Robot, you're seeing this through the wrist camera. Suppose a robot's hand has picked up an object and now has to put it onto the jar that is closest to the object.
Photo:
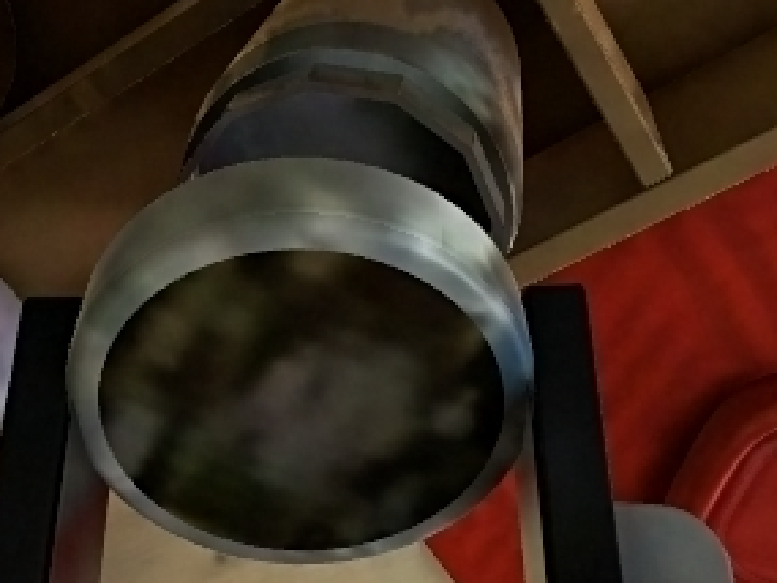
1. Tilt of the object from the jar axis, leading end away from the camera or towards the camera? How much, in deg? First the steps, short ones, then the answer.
Leading end at (304, 347)
10 mm back along its center line: (303, 404)
If it were straight, that would be at (290, 392)
The difference has a component of 8.5 px away from the camera
At about 7.13 px/mm, that's 8.5 / 7.13 = 1.2 mm
Its back end leans asin(1.2 / 10) = 7° that way, so its leading end points towards the camera
=> Towards, 7°
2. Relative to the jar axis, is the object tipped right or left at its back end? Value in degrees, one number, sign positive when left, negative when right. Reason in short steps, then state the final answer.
Leading end at (304, 347)
10 mm back along its center line: (303, 404)
If it were straight, that would be at (290, 392)
The difference has a component of 15.7 px right
At about 8.68 px/mm, that's 15.7 / 8.68 = 1.8 mm
Its back end leans asin(1.8 / 10) = 10° that way, so its leading end points left
=> -10
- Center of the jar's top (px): (334, 241)
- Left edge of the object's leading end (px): (79, 306)
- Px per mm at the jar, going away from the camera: 6.1
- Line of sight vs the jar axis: 27°
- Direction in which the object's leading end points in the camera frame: [0.00, -0.60, 0.80]
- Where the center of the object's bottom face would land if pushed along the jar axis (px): (336, 243)
